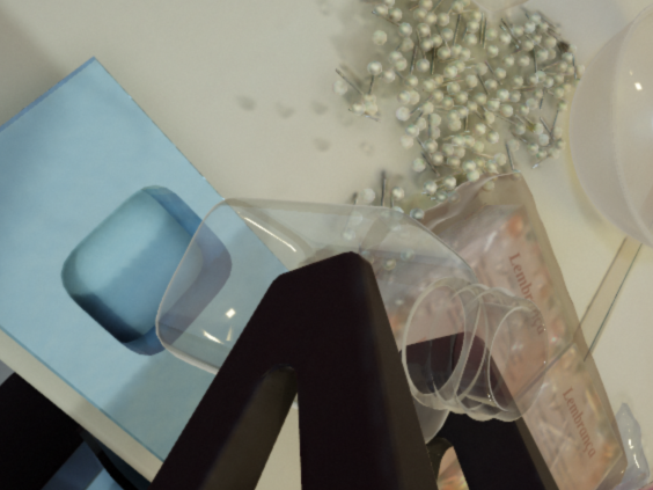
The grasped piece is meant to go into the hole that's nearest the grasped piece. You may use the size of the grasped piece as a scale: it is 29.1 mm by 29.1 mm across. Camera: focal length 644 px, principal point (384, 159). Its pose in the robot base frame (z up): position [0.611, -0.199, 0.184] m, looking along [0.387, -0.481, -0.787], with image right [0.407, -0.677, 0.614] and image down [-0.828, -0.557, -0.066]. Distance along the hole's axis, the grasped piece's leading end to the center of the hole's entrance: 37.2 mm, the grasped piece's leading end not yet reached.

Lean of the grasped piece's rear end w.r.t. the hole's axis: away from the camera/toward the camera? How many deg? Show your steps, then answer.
Leading end at (238, 290)
50 mm back along its center line: (457, 344)
If it were straight, that would be at (417, 328)
The difference has a component of 45.5 px away from the camera
At about 5.86 px/mm, that's 45.5 / 5.86 = 7.8 mm
Its rear end leans asin(7.8 / 50) = 9° that way, so its leading end points toward the camera
Answer: Away, 9 degrees
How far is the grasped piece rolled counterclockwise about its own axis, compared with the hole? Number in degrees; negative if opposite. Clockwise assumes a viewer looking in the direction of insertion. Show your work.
Across its leading end, its midline runs from (203, 364) to (269, 222)
Matched to the hole, that would run from (186, 353) to (283, 234)
So it's rolled about 17° counterclockwise
Answer: +17
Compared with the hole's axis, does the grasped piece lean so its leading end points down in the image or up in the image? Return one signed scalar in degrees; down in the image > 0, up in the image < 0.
-1
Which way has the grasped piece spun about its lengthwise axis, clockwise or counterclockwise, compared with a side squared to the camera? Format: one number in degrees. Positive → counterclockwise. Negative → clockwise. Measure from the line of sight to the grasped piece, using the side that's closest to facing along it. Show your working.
Across its leading end, its midline runs from (203, 364) to (269, 222)
Square to the camera, that would run from (215, 367) to (259, 216)
So it's rolled about 11° clockwise
Answer: -11
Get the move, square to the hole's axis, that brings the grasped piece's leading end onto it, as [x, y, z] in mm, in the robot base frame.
[-0.4, 3.4, 0.0]
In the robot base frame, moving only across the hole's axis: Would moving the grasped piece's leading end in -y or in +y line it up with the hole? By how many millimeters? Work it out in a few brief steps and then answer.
Move down in the image ≈ -0.6 mm, along [-0.96, -0.28, 0.00]
Move away from the camera ≈ -3.4 mm, along [0.28, -0.96, 0.00]
y: -0.6 × -0.28 + -3.4 × -0.96 = 3.4 mm
Answer: +y, 3.4 mm
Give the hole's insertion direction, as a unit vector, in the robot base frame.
[0.00, 0.00, -1.00]
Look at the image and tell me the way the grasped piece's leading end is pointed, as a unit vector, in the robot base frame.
[-0.03, 0.15, -0.99]
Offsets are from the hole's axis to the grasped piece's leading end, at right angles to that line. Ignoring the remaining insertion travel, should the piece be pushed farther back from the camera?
No.
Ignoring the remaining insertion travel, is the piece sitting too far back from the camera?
Yes.
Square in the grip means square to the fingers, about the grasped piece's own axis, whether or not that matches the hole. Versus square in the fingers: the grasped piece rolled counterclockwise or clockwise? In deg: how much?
0 degrees
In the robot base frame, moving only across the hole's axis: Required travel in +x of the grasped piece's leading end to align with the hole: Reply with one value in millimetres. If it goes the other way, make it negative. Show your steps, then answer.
Move down in the image ≈ -0.6 mm, along [-0.96, -0.28, 0.00]
Move away from the camera ≈ -3.4 mm, along [0.28, -0.96, 0.00]
x: -0.6 × -0.96 + -3.4 × 0.28 = -0.4 mm
Answer: -0.4
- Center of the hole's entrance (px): (153, 269)
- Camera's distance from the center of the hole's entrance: 15.6 cm
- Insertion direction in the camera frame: [-0.61, 0.07, 0.79]
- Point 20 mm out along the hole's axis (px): (186, 276)
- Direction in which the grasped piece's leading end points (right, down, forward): [-0.72, 0.00, 0.69]
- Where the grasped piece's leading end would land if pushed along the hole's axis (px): (167, 274)
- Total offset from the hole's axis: 3.5 mm
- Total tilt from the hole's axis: 9 degrees
